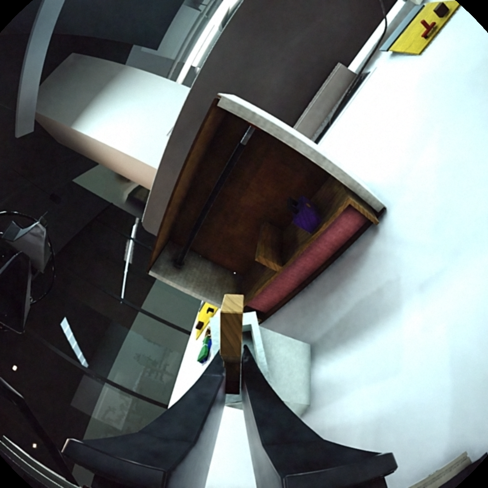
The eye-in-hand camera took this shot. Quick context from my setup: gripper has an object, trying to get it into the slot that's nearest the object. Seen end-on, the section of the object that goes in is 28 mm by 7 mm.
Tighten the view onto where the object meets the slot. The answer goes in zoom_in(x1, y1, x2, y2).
zoom_in(180, 250, 350, 420)
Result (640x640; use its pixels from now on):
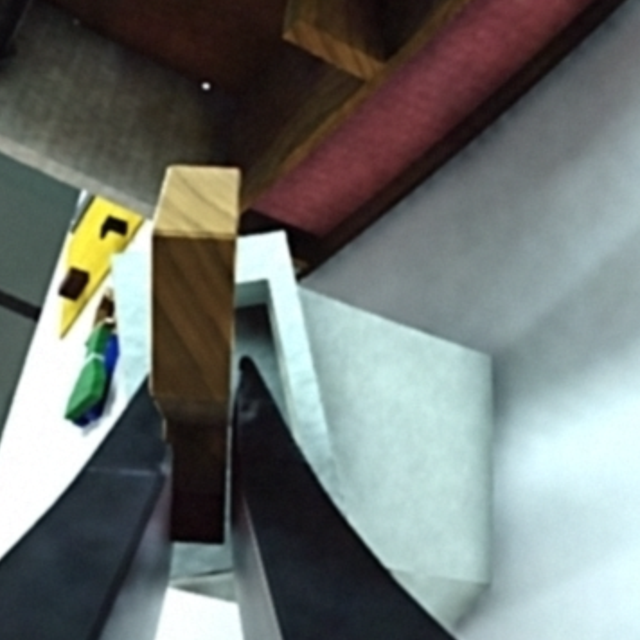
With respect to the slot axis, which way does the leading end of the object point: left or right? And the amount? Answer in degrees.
Left, 1 degree
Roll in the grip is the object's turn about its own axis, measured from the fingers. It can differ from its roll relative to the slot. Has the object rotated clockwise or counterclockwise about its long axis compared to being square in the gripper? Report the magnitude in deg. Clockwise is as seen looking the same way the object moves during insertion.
Clockwise, 1 degree
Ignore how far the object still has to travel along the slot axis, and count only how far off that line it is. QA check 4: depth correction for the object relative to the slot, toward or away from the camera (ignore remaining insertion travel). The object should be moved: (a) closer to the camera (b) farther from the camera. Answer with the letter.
b
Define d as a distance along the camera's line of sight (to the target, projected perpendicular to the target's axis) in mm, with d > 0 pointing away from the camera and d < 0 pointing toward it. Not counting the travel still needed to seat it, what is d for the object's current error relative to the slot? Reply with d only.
-5
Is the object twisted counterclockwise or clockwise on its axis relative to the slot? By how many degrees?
Clockwise, 12 degrees
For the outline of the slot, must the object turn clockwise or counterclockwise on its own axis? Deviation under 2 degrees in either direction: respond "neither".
Counterclockwise
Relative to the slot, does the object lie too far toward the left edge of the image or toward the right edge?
It lies too far toward the left edge.
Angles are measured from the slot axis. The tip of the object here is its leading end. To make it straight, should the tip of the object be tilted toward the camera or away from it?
The tip should be tilted 5° toward the camera.
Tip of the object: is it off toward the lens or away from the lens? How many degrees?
Away from the lens, 5°
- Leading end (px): (207, 377)
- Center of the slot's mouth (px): (253, 367)
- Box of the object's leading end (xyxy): [177, 288, 235, 470]
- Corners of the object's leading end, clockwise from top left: (189, 288), (235, 290), (227, 470), (177, 468)
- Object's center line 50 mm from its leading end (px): (197, 279)
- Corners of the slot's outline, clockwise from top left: (207, 286), (268, 277), (304, 452), (236, 464)
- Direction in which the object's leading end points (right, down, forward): [-0.02, 0.62, 0.79]
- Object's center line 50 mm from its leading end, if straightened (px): (188, 237)
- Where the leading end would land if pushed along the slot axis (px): (210, 399)
